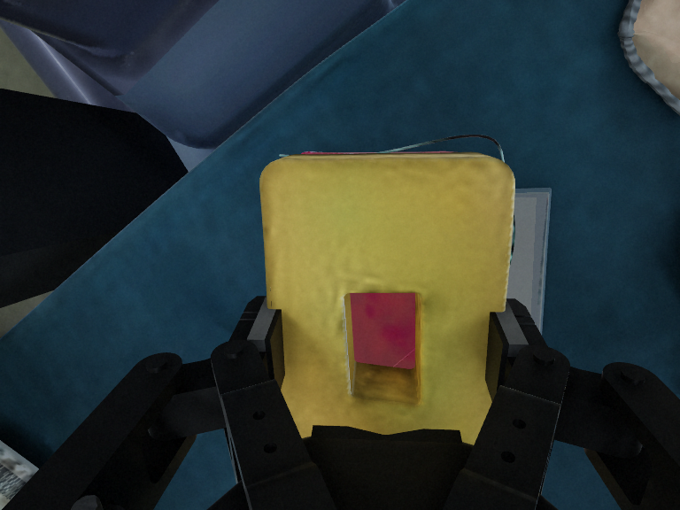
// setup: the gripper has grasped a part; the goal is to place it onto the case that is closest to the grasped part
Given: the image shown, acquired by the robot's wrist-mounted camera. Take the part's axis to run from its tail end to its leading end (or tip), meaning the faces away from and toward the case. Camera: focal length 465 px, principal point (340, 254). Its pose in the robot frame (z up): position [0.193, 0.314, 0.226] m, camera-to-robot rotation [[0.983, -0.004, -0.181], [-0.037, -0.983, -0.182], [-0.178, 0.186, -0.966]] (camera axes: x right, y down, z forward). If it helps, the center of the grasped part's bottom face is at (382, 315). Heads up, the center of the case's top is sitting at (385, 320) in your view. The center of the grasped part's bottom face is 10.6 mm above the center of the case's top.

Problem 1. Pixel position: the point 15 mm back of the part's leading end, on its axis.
(383, 333)
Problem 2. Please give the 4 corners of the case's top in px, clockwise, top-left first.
(274, 152), (509, 148), (491, 480), (286, 458)
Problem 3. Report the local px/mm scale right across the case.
2.6
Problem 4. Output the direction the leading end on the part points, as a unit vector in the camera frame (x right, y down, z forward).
[0.08, -0.27, 0.96]
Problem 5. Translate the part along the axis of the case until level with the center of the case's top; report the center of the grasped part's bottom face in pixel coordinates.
(385, 306)
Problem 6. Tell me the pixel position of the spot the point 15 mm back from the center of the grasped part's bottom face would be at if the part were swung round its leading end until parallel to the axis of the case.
(378, 329)
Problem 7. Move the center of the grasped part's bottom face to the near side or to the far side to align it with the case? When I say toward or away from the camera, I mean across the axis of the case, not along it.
Far side
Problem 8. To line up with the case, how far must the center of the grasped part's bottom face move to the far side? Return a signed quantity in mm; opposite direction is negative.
5
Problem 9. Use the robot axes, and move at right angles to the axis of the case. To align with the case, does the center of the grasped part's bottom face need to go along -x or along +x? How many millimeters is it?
0 mm
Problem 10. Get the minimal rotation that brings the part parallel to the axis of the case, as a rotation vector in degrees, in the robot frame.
[-5, -5, 0]
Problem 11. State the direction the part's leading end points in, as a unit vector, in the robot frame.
[-0.09, 0.09, -0.99]
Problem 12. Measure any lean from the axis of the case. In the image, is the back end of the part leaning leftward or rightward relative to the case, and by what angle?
Rightward, 7°
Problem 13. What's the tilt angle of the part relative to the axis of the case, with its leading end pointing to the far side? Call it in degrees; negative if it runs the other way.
-4
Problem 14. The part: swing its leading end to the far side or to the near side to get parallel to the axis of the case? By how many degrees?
Far side, 4°
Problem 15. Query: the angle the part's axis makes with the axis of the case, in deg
8°
